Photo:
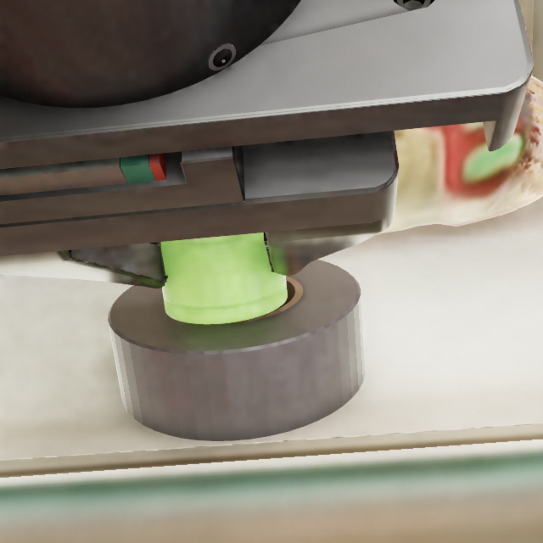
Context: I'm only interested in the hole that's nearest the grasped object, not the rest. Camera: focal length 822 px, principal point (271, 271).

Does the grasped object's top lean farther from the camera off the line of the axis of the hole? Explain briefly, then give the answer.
If it were straight, the grasped object would be seen about 68° from end-on
It's seen about 70° from end-on
Its top leans 70 - 68 = 2° farther from the camera, so its lower end points closer to the camera
Answer: Yes
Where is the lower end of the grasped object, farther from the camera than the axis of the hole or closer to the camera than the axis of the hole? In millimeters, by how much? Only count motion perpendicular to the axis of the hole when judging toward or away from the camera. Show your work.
Lower end at (226, 303), hole at (234, 295)
Gap along the axis ≈ 4.7 mm
Pushed straight in, it lands at (228, 320)
Its miss has a component of 24.2 px closer to the camera
Scale that way ≈ 1.52 px/mm
Offset = 24.2 / 1.52 = 15.9 mm
Answer: 15.9 mm closer
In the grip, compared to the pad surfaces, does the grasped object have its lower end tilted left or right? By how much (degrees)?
0°
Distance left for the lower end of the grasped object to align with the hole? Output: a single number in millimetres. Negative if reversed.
-2.1
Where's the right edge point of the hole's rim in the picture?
(294, 288)
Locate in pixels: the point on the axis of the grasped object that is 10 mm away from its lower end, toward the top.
(221, 263)
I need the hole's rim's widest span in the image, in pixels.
123
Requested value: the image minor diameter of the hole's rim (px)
46
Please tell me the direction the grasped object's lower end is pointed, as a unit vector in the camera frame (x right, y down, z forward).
[0.10, 0.95, 0.30]
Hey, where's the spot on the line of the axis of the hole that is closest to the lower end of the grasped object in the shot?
(232, 279)
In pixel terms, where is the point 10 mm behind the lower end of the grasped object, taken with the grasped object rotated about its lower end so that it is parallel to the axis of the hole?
(221, 264)
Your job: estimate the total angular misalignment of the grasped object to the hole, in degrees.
3
